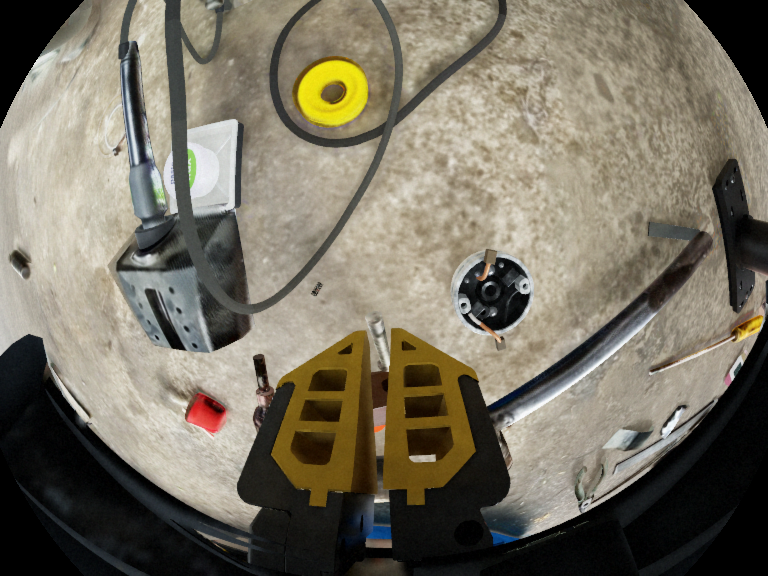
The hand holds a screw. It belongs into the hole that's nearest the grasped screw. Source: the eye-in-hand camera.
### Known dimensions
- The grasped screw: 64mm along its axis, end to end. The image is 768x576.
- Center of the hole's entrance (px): (391, 384)
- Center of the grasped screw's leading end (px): (387, 365)
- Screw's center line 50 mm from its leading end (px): (378, 332)
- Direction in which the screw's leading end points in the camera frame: [0.07, 0.48, 0.88]
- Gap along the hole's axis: 29.6 mm
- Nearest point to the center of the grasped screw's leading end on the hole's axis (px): (386, 361)
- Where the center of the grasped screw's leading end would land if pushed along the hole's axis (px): (392, 387)
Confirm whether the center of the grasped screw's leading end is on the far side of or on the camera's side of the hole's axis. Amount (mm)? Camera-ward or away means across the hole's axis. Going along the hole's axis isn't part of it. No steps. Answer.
Camera's side, 2.1 mm
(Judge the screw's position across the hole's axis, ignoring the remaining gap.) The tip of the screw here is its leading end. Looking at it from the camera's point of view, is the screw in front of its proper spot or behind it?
front
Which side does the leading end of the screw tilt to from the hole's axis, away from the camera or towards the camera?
Away
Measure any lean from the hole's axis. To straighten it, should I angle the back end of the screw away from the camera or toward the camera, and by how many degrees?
Away from the camera, 15 degrees
